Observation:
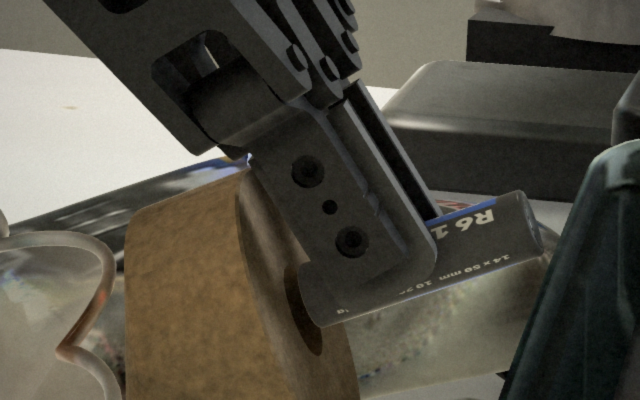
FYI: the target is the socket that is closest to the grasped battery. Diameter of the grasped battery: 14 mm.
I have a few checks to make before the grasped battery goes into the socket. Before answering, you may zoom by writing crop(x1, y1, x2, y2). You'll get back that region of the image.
crop(170, 20, 550, 400)
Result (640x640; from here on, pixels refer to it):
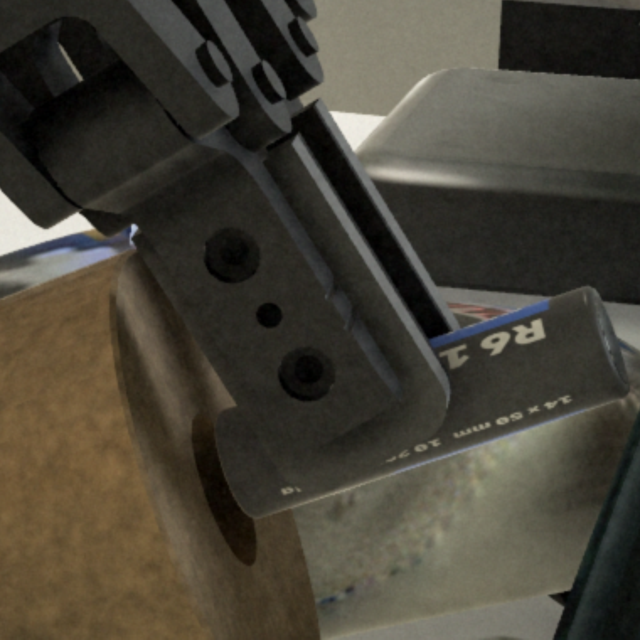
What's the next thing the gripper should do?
Move the grasped battery 2.3 mm down in the image and 2.8 mm away from the camera. Then guide it straight in.
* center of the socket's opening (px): [224, 489]
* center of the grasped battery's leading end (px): [228, 468]
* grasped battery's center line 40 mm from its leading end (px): [536, 364]
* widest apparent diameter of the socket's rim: 161 px
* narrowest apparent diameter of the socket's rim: 39 px
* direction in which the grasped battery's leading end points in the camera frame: [-0.92, 0.32, 0.23]
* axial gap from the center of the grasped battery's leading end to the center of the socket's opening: 2.1 mm
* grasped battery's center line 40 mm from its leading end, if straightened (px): [535, 358]
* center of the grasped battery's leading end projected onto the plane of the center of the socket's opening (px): [213, 473]
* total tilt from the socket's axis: 2°
